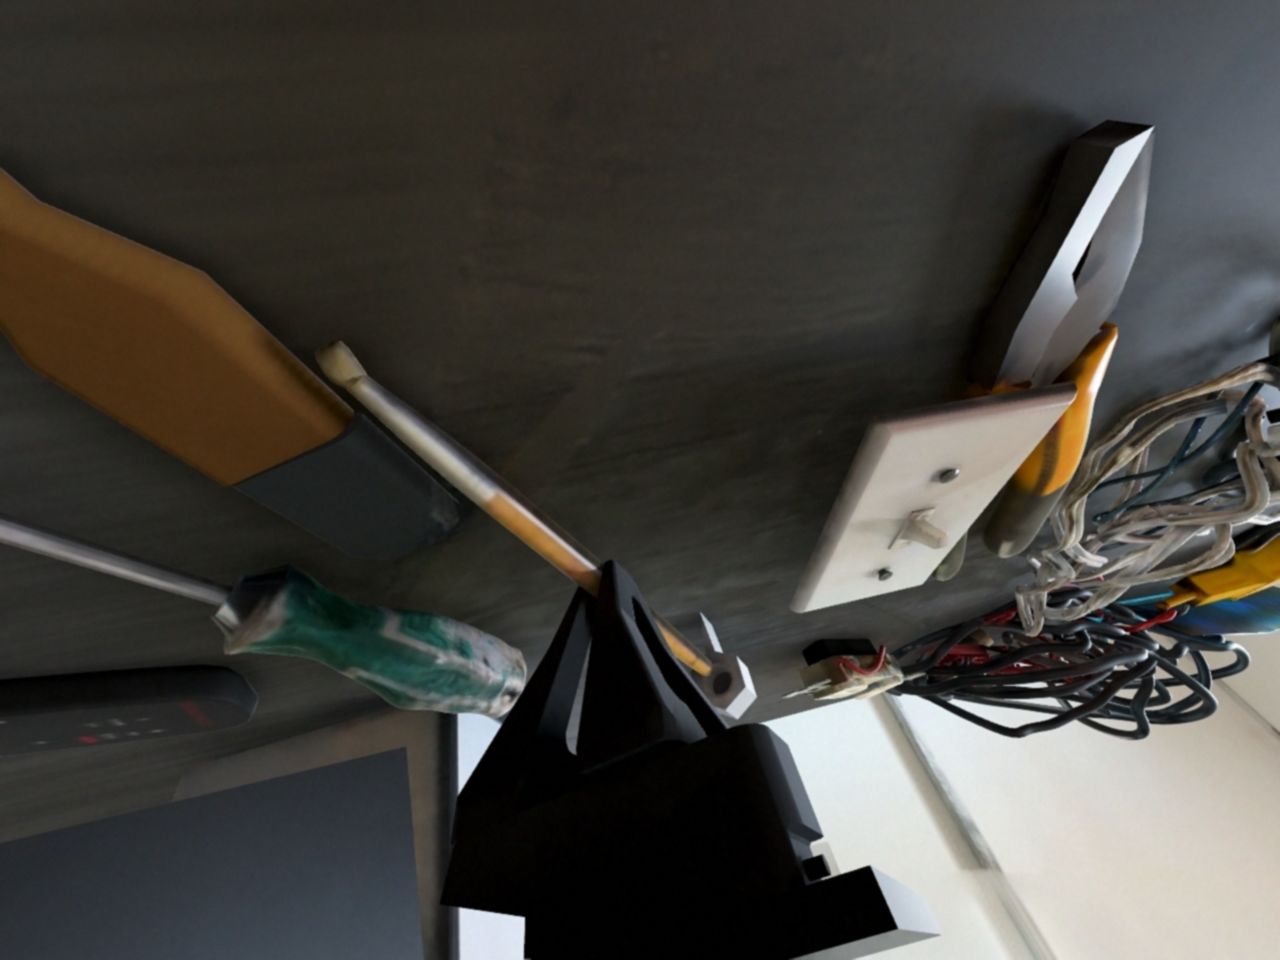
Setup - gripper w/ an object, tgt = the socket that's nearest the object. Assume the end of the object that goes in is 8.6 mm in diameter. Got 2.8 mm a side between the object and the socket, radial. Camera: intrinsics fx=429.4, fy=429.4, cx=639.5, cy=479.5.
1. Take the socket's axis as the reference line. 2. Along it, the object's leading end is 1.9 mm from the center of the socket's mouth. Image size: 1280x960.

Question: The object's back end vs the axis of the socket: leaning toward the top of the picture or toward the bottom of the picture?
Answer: up
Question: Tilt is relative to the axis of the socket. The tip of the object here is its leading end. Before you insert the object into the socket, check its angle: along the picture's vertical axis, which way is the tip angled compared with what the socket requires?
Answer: Down
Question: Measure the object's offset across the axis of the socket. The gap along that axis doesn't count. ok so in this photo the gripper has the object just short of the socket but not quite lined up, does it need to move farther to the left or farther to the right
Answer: farther to the right
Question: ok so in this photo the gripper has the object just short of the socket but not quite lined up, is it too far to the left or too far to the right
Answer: too far to the left
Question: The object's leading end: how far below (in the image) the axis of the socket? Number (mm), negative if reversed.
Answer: -4
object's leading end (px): (707, 669)
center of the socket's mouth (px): (717, 678)
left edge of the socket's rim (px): (703, 680)
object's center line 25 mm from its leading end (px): (685, 651)
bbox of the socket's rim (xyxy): [703, 663, 731, 694]
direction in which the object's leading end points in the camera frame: [0.50, 0.60, 0.62]
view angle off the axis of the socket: 21°
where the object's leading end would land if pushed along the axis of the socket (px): (708, 670)
